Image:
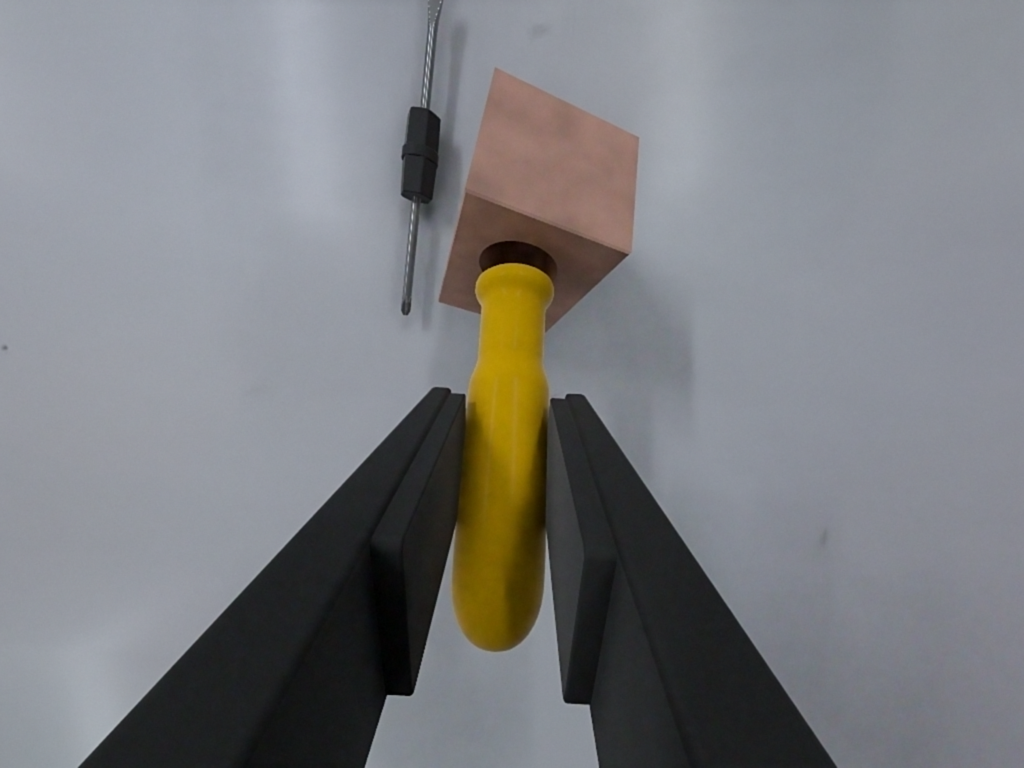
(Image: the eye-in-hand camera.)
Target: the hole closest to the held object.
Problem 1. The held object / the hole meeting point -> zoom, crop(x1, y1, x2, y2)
crop(250, 100, 720, 570)
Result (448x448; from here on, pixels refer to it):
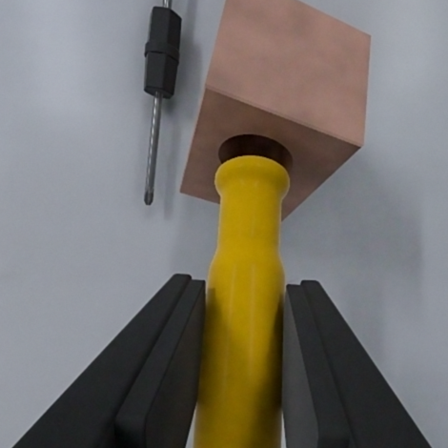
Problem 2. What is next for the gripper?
Tilt the held object's back end 6° left, pivoting on its leading end. Shift the held object 2 mm farther from the camera. Then push it straight in.
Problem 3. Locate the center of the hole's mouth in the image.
(255, 160)
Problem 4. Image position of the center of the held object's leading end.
(252, 176)
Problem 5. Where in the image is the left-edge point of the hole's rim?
(218, 153)
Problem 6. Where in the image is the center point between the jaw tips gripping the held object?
(243, 327)
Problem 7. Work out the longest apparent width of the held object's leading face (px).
74 px
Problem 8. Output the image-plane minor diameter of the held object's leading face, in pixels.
42 px
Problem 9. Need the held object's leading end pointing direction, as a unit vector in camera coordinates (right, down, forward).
[0.05, -0.95, 0.30]
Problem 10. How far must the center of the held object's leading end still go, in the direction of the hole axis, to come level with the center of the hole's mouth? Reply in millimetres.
6 mm
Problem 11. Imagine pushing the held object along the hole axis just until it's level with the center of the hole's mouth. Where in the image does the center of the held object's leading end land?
(256, 156)
